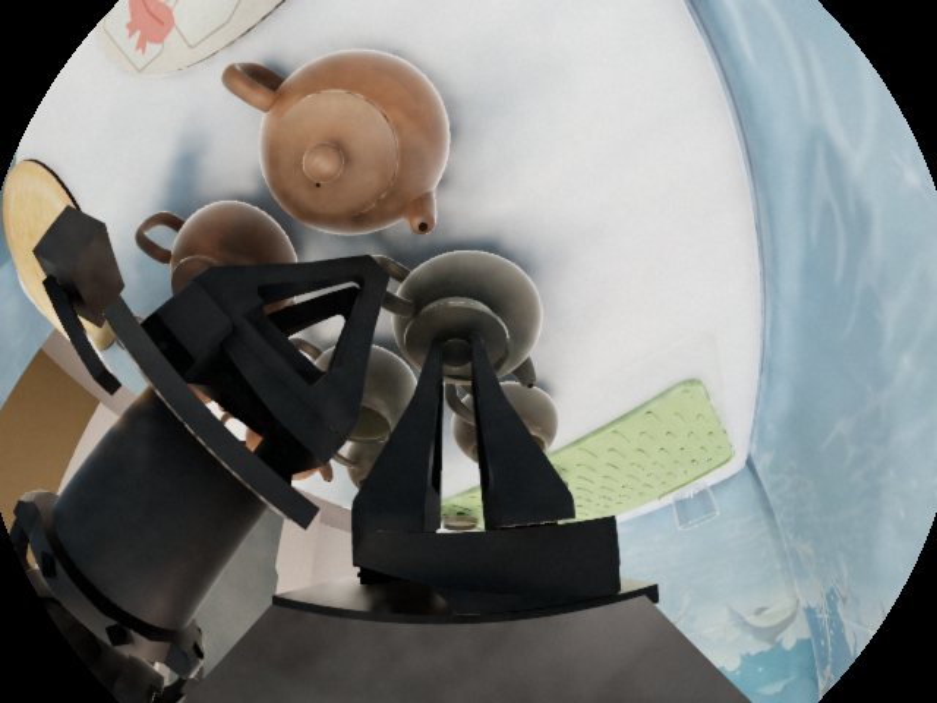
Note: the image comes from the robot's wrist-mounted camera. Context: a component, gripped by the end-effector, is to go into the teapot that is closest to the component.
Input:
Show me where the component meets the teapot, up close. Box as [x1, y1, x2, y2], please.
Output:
[340, 220, 540, 420]
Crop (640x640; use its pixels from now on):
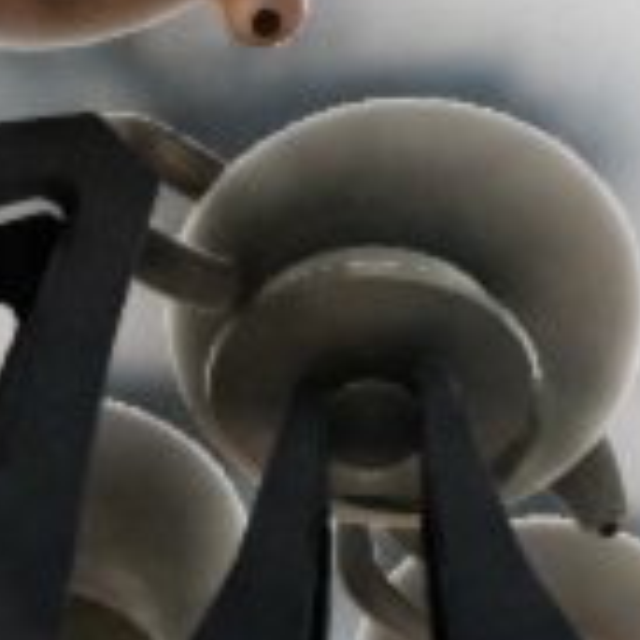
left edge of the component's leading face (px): [243, 345]
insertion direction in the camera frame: [-0.03, -0.70, 0.71]
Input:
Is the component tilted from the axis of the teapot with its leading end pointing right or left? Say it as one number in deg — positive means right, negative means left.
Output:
0.0
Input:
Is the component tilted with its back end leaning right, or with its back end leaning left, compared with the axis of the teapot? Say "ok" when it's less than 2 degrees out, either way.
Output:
ok
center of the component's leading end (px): [372, 342]
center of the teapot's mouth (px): [408, 426]
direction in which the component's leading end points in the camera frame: [-0.03, -0.76, 0.65]
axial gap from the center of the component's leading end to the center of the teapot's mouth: 3 mm
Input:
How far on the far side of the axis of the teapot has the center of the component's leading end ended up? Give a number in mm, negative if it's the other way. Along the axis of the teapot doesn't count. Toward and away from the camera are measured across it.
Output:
-20
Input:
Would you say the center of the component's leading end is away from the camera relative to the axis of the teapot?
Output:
no
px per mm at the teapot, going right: 6.5
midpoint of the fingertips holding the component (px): [371, 394]
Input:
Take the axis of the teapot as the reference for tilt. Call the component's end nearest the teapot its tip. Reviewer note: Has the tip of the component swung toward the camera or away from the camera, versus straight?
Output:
The tip has swung 5.0° toward the camera.
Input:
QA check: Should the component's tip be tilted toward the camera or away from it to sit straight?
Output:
The tip should be tilted 5.0° away from the camera.
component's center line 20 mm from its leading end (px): [372, 453]
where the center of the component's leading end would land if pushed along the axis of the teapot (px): [372, 327]
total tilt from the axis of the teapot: 5.0 degrees
